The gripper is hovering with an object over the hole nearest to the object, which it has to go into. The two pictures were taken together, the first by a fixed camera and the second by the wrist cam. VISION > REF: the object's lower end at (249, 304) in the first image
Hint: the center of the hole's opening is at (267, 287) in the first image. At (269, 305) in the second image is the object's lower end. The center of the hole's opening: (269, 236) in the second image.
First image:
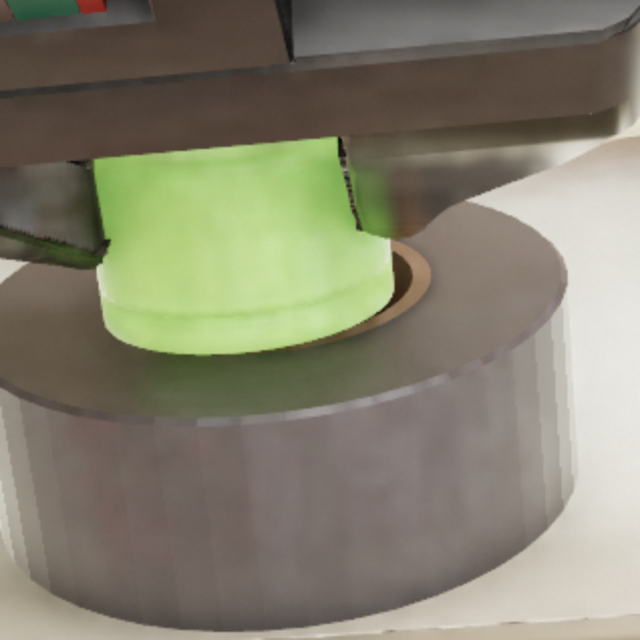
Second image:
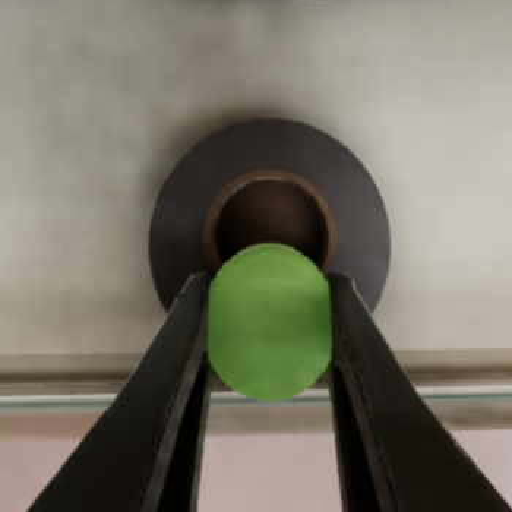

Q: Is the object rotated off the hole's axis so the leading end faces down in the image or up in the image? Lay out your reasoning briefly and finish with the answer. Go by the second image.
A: Leading end at (269, 305)
10 mm back along its center line: (269, 313)
If it were straight, that would be at (269, 315)
The difference has a component of 2.2 px up in the image
At about 4.88 px/mm, that's 2.2 / 4.88 = 0.5 mm
Its tail end leans asin(0.5 / 10) = 3° that way, so its leading end points down in the image
=> Down
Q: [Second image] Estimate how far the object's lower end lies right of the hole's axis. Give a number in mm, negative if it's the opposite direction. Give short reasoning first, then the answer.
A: Leading end at (269, 305), hole at (269, 236)
Gap along the axis ≈ 4.7 mm
Pushed straight in, it lands at (269, 301)
Its miss has a component of 0.4 px left
Scale that way ≈ 3.76 px/mm
Offset = 0.4 / 3.76 = 0.1 mm
=> -0.1
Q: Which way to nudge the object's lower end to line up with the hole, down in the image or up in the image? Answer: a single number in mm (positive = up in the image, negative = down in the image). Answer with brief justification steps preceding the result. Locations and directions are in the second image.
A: Leading end at (269, 305), hole at (269, 236)
Gap along the axis ≈ 4.7 mm
Pushed straight in, it lands at (269, 301)
Its miss has a component of 65.3 px down in the image
Scale that way ≈ 4.05 px/mm
Offset = 65.3 / 4.05 = 16.1 mm
=> 16.1
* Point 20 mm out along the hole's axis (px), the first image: (247, 114)
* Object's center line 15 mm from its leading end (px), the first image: (232, 163)
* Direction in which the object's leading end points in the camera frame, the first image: [0.10, 0.95, 0.30]
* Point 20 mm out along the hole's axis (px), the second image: (270, 242)
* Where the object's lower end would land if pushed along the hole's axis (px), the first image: (254, 346)
